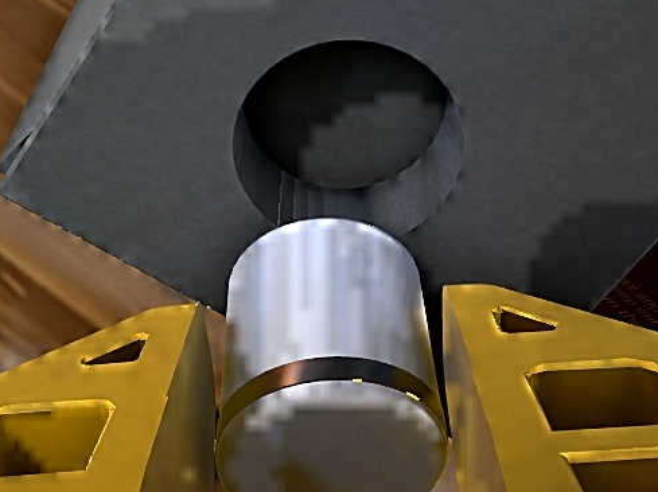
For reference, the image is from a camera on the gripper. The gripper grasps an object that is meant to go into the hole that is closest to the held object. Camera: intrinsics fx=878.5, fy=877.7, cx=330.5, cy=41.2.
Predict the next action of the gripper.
Swing the object's tail end 12° toward the camera, pivoting on its leading end. Shift the object 3.3 mm right and 15.8 mm toward the camera. Then guide it straight in.
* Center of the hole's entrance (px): (348, 148)
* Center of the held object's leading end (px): (324, 284)
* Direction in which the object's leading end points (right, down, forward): [-0.04, -0.53, 0.84]
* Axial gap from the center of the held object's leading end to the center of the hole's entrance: 2.7 mm
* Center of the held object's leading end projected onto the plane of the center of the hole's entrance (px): (324, 270)
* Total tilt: 12°
